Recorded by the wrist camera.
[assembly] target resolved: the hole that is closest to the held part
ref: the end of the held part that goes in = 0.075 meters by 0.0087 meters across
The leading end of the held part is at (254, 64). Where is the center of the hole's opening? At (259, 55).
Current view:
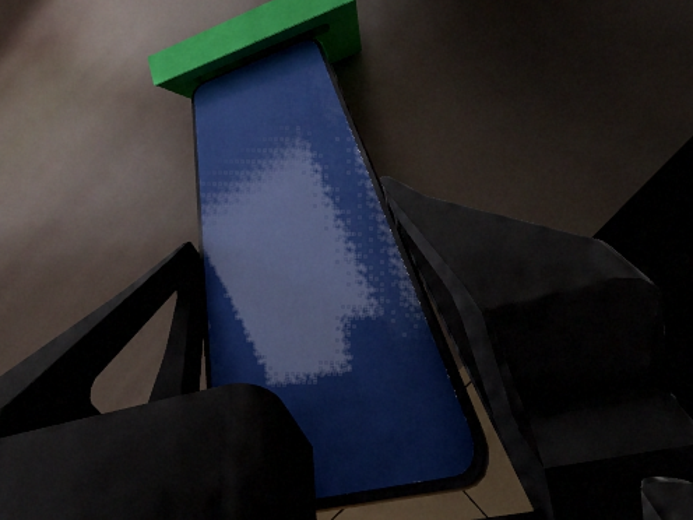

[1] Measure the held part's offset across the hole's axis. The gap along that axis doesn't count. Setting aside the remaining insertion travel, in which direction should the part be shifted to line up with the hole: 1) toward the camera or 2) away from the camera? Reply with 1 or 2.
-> 1
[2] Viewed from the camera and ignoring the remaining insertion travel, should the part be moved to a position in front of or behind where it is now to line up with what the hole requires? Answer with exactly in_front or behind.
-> in_front
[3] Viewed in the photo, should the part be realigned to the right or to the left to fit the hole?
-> Right
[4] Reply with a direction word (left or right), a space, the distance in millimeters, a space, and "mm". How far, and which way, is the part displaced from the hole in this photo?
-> left 4 mm
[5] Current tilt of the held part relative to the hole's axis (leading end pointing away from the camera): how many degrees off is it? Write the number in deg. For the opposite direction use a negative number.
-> 24
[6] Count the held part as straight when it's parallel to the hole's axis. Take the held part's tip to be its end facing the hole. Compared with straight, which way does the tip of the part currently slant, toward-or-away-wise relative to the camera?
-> Away from the camera
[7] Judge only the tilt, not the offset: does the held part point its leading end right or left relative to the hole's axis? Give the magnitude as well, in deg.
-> Right, 3°
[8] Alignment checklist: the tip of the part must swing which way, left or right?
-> left
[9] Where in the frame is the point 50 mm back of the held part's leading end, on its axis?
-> (270, 140)
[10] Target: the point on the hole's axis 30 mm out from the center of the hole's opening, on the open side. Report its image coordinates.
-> (276, 108)
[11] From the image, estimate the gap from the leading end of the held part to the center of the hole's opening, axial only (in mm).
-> 2 mm
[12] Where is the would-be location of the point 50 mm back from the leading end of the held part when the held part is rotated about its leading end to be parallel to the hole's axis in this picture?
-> (282, 153)
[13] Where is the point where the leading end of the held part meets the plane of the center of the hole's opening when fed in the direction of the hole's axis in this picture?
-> (253, 61)
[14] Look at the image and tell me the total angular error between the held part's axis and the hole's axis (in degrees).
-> 24°
